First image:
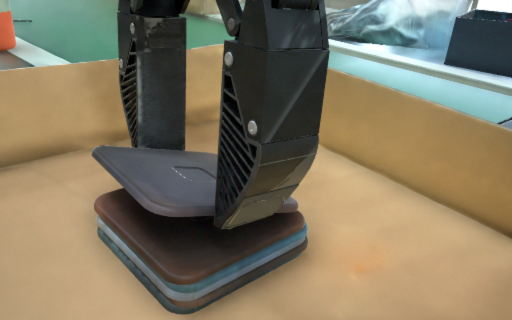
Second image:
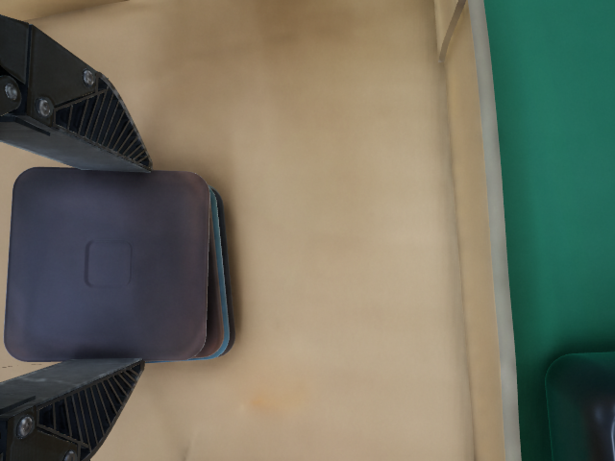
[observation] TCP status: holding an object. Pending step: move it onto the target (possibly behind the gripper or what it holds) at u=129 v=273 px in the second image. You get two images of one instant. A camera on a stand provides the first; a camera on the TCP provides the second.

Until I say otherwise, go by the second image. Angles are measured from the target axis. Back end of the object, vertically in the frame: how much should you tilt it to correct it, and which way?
1.8°, down
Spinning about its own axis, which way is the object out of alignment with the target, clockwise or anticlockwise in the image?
It's out clockwise.
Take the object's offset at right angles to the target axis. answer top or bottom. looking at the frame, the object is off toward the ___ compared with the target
top
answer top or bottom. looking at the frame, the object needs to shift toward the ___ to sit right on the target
bottom
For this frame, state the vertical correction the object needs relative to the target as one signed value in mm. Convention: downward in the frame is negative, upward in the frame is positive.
-4.7 mm
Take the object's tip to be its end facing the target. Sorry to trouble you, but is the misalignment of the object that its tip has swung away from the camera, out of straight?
Yes
